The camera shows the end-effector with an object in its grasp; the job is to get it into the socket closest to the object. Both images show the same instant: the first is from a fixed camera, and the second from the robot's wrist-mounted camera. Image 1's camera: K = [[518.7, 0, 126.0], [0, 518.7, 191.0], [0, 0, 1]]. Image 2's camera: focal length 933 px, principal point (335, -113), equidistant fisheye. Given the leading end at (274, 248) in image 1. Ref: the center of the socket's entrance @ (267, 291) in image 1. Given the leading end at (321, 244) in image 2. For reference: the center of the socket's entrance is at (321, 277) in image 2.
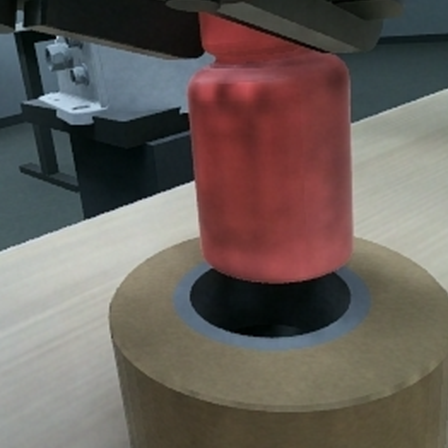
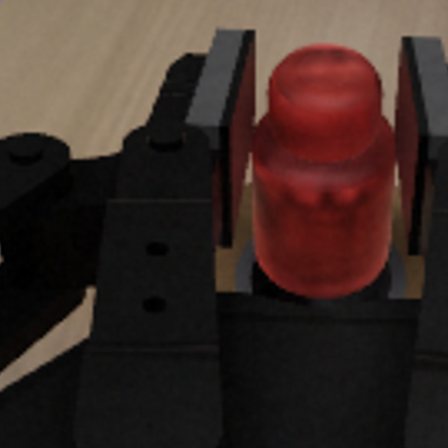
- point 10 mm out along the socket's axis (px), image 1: (264, 246)
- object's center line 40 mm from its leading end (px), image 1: (262, 41)
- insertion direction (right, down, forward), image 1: [0.14, 0.94, 0.32]
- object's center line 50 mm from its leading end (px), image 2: (325, 83)
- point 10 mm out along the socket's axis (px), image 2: (321, 252)
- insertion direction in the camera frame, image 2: [-0.03, 0.84, 0.55]
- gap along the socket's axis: 7.9 mm
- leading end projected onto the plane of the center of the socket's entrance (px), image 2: (321, 264)
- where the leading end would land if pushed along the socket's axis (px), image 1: (276, 283)

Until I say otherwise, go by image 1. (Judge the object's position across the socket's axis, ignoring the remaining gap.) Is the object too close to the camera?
No.

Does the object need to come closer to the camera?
Yes.
